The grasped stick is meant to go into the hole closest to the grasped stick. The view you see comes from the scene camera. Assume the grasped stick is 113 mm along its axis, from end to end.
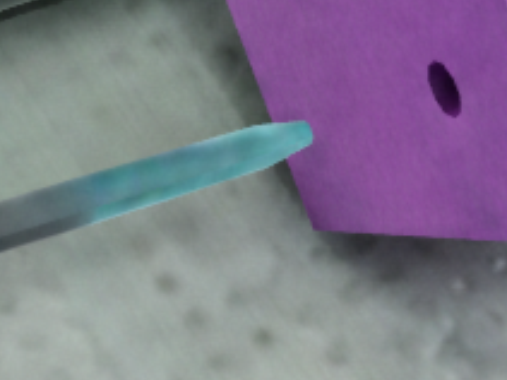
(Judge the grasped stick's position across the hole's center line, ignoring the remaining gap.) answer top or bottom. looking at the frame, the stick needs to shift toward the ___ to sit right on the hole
bottom

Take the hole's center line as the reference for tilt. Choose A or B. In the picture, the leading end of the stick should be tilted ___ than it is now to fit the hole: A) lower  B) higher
B

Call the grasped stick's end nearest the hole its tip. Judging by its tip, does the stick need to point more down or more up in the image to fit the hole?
up

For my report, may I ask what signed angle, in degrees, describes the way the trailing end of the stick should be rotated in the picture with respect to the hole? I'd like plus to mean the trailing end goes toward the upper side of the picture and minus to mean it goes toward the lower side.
-6°

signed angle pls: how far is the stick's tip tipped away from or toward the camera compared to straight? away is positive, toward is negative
+2°

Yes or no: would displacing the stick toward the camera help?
Yes
